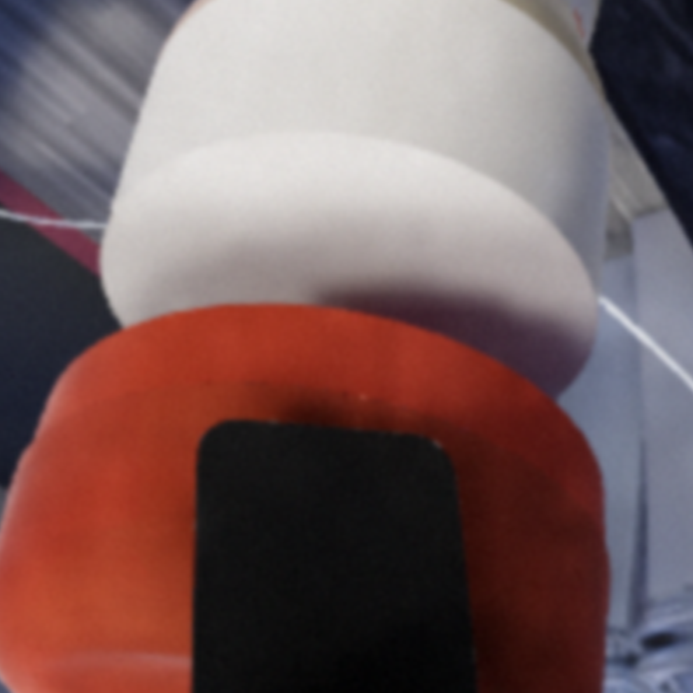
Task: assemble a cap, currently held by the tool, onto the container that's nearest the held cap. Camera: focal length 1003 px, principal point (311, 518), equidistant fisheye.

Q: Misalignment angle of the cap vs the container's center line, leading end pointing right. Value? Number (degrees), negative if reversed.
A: -0.1
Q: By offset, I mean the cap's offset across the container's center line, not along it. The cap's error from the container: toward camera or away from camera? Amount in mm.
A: Away from camera, 9.3 mm.
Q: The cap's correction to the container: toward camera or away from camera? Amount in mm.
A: Toward camera, 9.3 mm.
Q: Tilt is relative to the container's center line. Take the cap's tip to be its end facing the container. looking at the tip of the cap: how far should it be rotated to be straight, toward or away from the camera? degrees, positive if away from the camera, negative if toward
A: -3.7°
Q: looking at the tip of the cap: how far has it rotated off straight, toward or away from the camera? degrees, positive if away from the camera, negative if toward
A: +3.7°
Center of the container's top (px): (343, 318)
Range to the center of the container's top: 13.1 cm
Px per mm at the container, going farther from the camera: 4.5
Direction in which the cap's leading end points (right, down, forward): [0.15, -0.86, 0.48]
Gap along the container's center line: 20.5 mm
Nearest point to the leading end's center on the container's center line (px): (319, 454)
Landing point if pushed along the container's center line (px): (342, 359)
